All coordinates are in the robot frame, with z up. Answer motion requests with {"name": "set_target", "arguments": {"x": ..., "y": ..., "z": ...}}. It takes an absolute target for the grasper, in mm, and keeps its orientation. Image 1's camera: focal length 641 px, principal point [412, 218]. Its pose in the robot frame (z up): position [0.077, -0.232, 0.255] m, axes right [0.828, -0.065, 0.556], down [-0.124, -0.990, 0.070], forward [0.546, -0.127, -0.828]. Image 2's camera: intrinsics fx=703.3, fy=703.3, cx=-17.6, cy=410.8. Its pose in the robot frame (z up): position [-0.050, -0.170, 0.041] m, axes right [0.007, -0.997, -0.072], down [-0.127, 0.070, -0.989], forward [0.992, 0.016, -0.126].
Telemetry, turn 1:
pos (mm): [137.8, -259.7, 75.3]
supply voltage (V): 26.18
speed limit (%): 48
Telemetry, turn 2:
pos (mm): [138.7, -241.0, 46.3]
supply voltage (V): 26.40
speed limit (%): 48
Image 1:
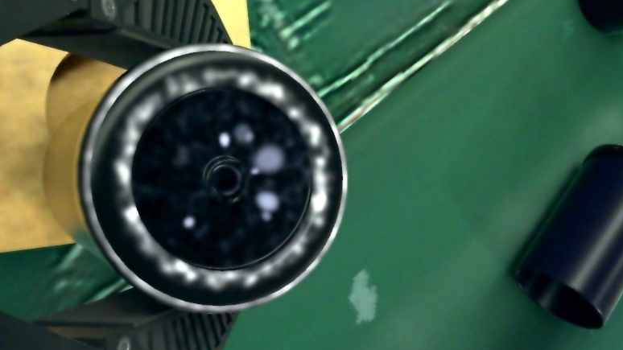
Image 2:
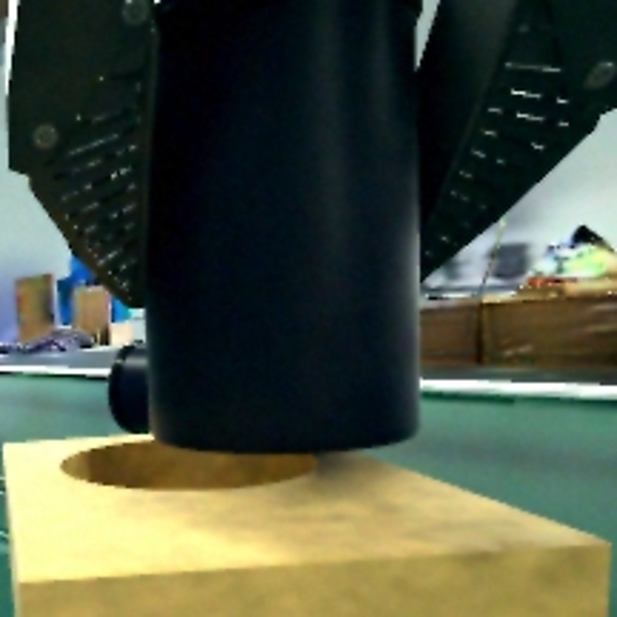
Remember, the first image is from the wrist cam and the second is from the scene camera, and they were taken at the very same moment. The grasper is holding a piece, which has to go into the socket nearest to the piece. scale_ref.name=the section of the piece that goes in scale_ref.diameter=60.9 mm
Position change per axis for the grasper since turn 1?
[0.9, 18.7, -29.0]
